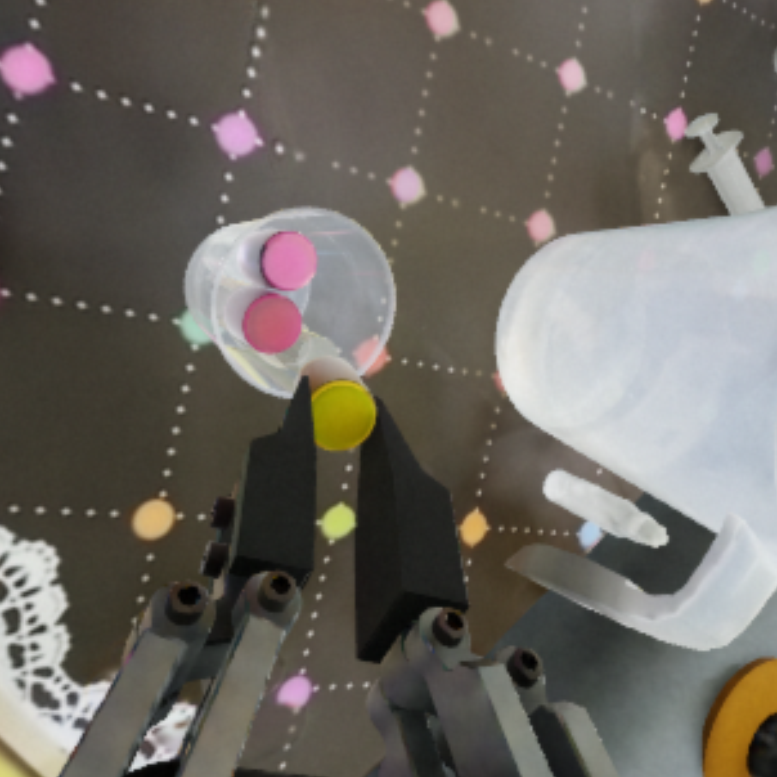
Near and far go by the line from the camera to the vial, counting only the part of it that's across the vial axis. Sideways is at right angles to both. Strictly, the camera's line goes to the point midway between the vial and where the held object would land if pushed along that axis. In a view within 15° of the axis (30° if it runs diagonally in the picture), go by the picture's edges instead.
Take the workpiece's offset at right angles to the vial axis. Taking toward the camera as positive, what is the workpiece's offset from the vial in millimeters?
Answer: 3 mm
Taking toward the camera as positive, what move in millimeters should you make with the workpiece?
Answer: -3 mm
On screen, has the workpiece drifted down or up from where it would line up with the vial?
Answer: Down
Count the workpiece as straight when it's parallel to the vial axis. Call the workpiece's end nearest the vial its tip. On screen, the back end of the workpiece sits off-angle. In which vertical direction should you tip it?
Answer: Up
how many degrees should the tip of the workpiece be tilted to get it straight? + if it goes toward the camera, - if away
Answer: +10°
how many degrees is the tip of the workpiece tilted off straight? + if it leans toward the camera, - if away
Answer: -10°
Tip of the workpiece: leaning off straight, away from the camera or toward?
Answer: Away
